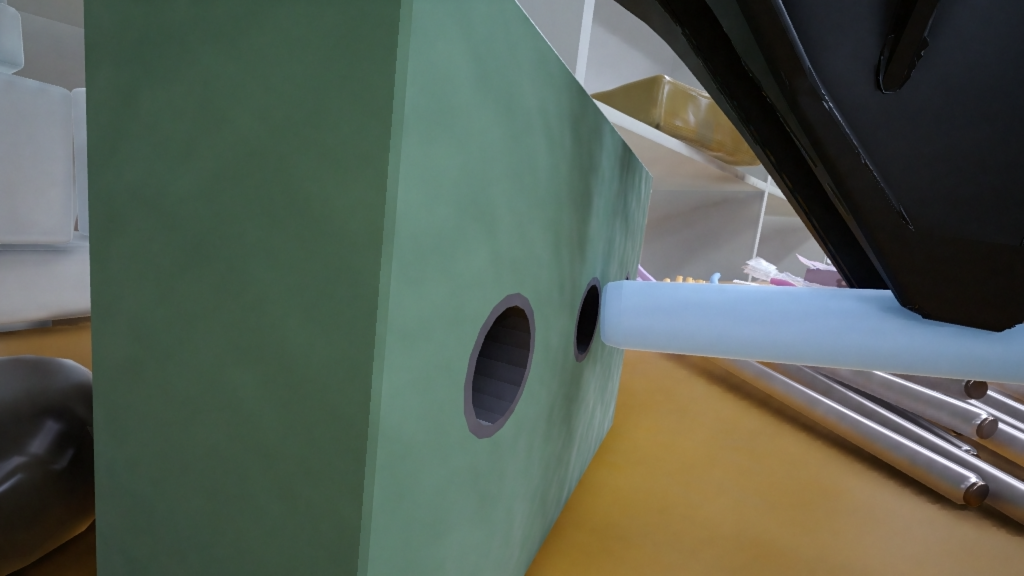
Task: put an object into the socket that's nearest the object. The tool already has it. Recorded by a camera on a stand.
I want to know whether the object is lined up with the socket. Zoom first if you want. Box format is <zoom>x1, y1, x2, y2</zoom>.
<zoom>500, 100, 890, 490</zoom>
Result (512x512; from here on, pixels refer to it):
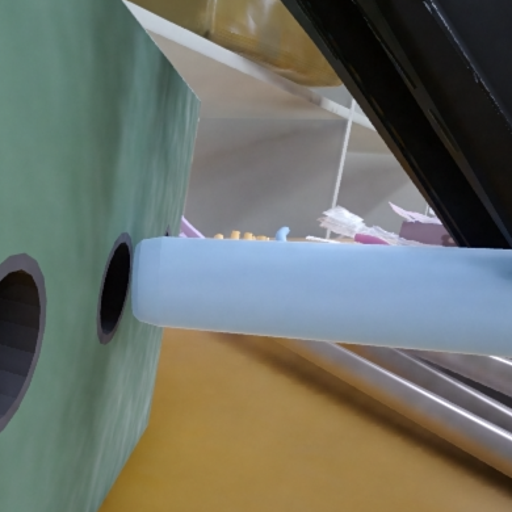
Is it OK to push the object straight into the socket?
No. Swing the object's back end 7.8° down in the image and 6.6° towards the camera, pivoting on its leading end. Shift the object 1.8 mm down in the image and 0.7 mm towards the camera. Then push it straight in.
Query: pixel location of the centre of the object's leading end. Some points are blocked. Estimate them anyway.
(135, 279)
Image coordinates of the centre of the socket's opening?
(116, 288)
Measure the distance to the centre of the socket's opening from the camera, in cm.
8.1 cm
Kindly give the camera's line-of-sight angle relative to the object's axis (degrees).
84.9
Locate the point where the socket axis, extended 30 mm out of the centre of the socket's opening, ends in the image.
(352, 337)
